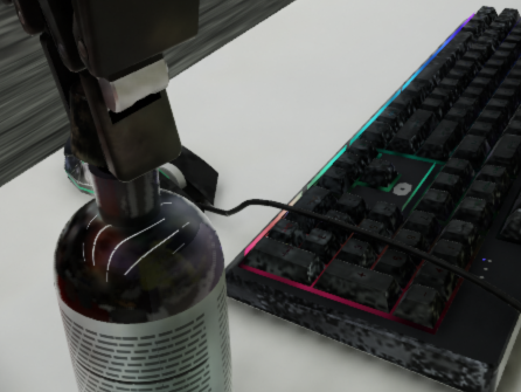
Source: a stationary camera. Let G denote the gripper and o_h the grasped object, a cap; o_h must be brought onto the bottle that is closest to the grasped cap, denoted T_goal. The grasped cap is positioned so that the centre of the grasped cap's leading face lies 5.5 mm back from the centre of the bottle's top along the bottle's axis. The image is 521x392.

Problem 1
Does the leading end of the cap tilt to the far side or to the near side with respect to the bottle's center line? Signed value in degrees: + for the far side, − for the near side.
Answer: -3
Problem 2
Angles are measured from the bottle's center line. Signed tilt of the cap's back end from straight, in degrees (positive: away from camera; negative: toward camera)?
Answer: +3°
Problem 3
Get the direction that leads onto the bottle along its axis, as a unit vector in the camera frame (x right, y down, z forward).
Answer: [0.09, 0.88, 0.47]
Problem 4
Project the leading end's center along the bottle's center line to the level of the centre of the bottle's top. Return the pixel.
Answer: (116, 164)
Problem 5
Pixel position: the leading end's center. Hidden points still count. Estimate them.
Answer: (114, 149)
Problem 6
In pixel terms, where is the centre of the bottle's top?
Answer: (122, 161)
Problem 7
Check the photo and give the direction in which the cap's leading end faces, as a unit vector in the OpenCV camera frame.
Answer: [-0.04, 0.92, 0.40]
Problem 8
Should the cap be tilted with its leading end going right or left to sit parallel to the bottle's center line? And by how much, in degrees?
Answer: 8° right
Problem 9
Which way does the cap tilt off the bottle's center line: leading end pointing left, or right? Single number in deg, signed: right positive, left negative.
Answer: -8
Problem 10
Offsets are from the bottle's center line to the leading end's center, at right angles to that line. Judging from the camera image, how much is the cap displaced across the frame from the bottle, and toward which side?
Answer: 2 mm toward the left
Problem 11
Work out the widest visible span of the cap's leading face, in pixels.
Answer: 86
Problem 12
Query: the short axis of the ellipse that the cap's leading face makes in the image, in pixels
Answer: 35
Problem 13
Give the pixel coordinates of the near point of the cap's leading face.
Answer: (117, 168)
